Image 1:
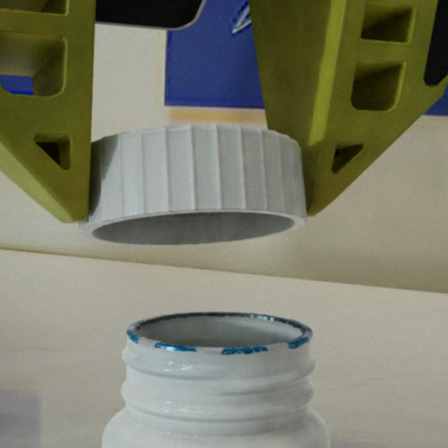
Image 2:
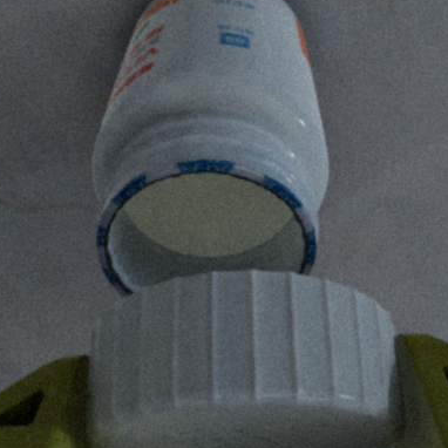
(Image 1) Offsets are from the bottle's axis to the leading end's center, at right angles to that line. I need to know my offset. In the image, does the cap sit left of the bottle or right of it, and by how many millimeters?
Left of it, 5.3 mm
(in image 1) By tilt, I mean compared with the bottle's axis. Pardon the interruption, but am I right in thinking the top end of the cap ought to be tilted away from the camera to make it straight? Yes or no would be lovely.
No
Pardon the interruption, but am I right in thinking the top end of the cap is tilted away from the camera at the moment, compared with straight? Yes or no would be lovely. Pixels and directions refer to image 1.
Yes
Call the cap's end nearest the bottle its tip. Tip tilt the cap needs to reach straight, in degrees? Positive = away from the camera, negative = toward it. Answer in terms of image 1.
+15°
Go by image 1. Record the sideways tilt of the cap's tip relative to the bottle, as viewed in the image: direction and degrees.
Right, 5°
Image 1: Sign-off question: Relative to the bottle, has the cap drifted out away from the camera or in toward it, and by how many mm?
In toward the camera, 2.1 mm
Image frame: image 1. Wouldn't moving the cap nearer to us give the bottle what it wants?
No
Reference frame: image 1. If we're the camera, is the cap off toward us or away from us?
toward us
